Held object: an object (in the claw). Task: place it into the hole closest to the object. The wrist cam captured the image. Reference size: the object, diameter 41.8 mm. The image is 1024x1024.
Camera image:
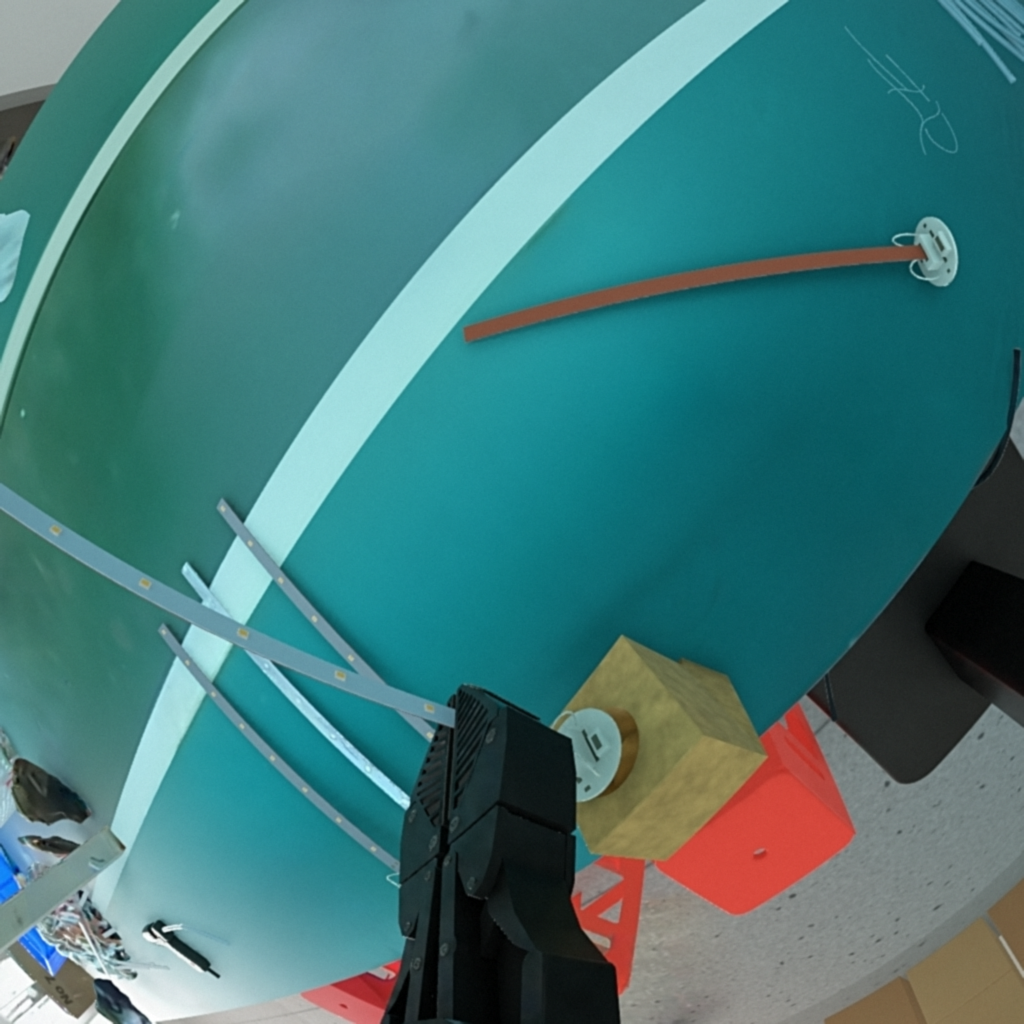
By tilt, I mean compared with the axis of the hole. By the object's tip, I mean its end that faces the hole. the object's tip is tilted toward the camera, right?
no

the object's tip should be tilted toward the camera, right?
yes

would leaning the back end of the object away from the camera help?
yes

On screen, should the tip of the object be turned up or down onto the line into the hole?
down

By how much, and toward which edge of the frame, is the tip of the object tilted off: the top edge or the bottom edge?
2° toward the top edge

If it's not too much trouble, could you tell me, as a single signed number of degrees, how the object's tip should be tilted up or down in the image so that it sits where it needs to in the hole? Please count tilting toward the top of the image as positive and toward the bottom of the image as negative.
-2°

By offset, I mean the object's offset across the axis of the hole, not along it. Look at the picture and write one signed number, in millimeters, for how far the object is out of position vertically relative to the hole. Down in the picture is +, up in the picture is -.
+3.8 mm

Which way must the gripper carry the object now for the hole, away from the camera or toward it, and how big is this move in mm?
Away from the camera, 2.3 mm.

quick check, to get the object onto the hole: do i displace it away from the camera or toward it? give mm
away from the camera, 2.3 mm

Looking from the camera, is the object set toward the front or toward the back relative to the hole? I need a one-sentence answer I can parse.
It is set toward the front.
